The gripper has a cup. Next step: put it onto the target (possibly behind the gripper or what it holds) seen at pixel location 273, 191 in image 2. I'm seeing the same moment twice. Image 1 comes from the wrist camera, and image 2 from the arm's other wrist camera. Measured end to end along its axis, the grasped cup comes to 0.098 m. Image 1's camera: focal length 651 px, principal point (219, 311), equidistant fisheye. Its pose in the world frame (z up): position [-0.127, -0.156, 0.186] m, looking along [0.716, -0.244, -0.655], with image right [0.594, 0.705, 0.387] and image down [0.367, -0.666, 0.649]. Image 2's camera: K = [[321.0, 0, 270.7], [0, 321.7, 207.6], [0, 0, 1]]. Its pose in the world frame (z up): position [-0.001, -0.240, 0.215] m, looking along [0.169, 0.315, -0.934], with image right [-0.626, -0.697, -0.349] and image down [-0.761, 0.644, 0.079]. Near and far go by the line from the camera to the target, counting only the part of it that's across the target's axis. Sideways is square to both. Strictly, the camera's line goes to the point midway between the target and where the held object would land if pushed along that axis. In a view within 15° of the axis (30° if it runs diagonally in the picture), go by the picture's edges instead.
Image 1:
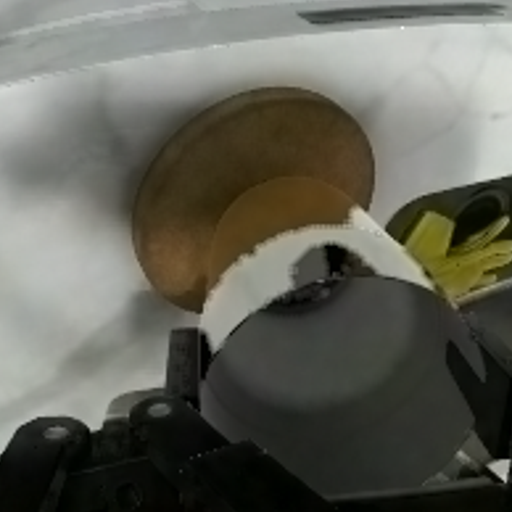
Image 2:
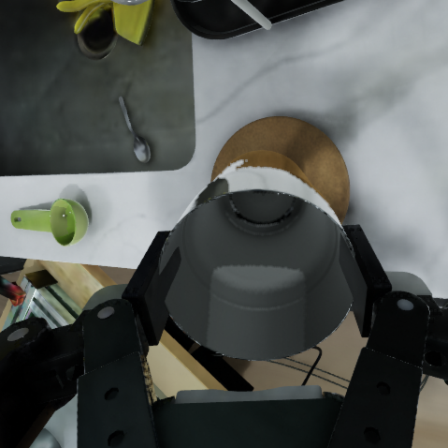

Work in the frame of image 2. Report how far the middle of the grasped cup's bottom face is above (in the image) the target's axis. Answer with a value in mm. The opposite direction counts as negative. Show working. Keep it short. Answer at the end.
Leading end at (262, 192), target at (273, 191)
Gap along the axis ≈ 18.6 mm
Pushed straight on, it lands at (273, 191)
Its miss has a component of 0.6 px down in the image
Scale that way ≈ 1.48 px/mm
Offset = 0.6 / 1.48 = 0.4 mm
=> -0.4
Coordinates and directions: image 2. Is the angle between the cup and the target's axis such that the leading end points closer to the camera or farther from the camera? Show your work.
Leading end at (262, 192)
50 mm back along its center line: (261, 225)
If it were straight, that would be at (223, 196)
The difference has a component of 29.9 px closer to the camera
At about 1.89 px/mm, that's 29.9 / 1.89 = 15.8 mm
Its back end leans asin(15.8 / 50) = 18° that way, so its leading end points farther from the camera
=> Farther
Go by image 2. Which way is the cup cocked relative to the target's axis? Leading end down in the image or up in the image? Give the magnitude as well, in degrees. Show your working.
Leading end at (262, 192)
50 mm back along its center line: (261, 225)
If it were straight, that would be at (223, 196)
The difference has a component of 32.7 px down in the image
At about 2.1 px/mm, that's 32.7 / 2.1 = 15.6 mm
Its back end leans asin(15.6 / 50) = 18° that way, so its leading end points up in the image
=> 18 degrees up
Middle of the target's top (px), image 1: (265, 218)
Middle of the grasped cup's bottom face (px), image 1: (289, 245)
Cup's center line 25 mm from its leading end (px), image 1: (299, 275)
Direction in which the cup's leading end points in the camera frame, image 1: [-0.04, -0.47, 0.88]
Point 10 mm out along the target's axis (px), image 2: (267, 191)
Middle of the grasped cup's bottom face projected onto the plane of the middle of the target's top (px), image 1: (266, 217)
